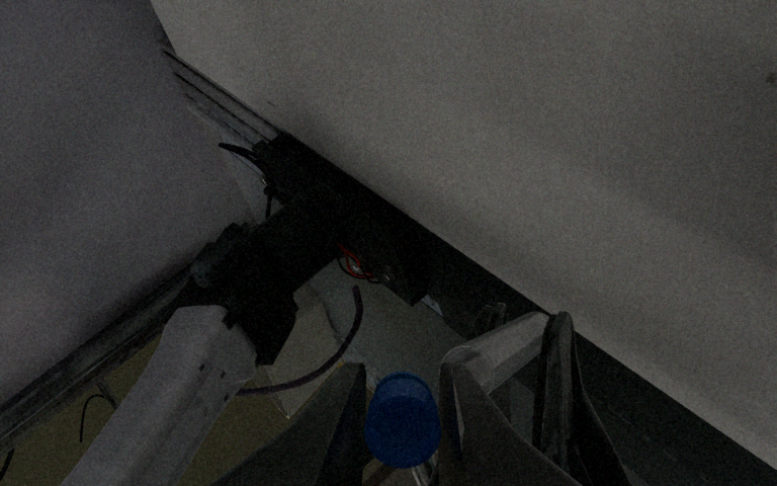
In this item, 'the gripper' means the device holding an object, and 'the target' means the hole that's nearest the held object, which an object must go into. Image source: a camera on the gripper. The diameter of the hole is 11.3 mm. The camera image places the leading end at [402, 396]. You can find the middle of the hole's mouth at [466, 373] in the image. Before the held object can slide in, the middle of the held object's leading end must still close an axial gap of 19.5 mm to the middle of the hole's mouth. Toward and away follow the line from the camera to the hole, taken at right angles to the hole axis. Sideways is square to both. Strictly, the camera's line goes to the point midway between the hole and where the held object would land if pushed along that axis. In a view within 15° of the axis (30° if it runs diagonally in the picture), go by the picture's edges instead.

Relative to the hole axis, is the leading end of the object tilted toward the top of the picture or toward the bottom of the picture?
up
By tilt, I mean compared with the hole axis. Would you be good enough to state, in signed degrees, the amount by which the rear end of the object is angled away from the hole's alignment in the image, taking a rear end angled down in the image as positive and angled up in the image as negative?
+18°
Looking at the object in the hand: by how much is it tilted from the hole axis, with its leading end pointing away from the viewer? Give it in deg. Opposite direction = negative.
14
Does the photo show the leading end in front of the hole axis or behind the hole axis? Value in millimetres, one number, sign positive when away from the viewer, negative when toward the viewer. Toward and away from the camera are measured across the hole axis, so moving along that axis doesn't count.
6.3
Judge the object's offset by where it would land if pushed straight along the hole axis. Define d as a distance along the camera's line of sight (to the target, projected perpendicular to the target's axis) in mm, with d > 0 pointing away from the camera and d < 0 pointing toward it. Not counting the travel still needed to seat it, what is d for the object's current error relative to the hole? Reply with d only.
6.3
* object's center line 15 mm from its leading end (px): [402, 428]
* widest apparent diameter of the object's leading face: 58 px
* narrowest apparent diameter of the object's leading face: 55 px
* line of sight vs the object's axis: 21°
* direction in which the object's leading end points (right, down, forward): [0.02, -0.16, 0.99]
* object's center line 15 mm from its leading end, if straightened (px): [370, 414]
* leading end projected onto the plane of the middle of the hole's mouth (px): [436, 377]
